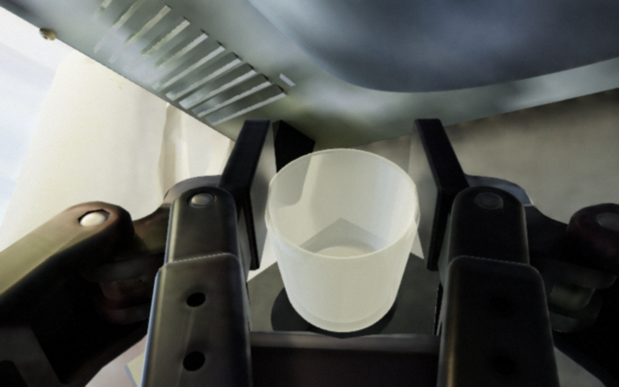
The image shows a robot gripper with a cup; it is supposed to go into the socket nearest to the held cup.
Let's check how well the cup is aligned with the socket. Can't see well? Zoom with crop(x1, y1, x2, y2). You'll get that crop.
crop(210, 117, 480, 387)
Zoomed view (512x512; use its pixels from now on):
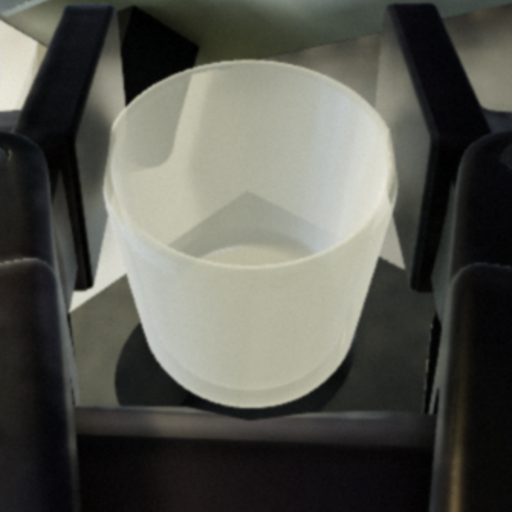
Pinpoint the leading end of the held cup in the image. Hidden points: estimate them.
(248, 319)
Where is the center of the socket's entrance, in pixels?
(232, 350)
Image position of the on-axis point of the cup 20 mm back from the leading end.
(248, 241)
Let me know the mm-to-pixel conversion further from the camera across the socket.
4.2
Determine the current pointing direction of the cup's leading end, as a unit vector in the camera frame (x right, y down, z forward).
[0.05, 0.71, 0.71]
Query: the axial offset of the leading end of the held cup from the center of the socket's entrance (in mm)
5.8
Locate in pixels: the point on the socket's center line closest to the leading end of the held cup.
(223, 325)
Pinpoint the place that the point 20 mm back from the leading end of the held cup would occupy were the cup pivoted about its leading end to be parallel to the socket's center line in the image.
(216, 222)
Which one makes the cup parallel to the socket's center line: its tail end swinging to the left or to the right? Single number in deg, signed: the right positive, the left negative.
-10.0
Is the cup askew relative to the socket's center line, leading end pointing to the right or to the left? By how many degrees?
10.0° left
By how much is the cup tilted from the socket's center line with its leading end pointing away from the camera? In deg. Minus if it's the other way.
16.7
